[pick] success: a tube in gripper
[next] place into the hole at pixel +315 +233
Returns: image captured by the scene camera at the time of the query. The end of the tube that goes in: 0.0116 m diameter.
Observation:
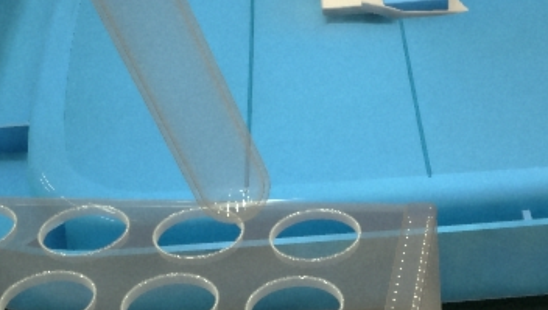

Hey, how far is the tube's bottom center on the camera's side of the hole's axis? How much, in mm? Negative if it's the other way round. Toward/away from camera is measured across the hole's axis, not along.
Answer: +1.5
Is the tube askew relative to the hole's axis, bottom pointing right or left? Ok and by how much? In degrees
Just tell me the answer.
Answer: right, 16°
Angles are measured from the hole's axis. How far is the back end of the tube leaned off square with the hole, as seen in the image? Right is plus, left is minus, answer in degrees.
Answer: -16°
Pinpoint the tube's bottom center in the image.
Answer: (246, 215)
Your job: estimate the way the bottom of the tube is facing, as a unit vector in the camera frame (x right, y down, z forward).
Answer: [0.31, 0.74, 0.60]
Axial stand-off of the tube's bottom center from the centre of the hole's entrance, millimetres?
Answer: 5.9 mm
